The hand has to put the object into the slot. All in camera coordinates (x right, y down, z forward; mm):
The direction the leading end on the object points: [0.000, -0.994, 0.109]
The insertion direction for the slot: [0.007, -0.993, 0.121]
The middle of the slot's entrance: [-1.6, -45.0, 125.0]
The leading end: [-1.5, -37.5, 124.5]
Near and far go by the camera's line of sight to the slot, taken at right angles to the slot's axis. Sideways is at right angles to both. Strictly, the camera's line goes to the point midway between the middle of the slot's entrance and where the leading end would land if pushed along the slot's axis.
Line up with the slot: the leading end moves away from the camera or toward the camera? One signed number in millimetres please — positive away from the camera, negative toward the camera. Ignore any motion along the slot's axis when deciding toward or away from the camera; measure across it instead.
0

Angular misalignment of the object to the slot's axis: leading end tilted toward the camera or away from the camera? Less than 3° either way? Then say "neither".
neither

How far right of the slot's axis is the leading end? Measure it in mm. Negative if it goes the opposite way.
0
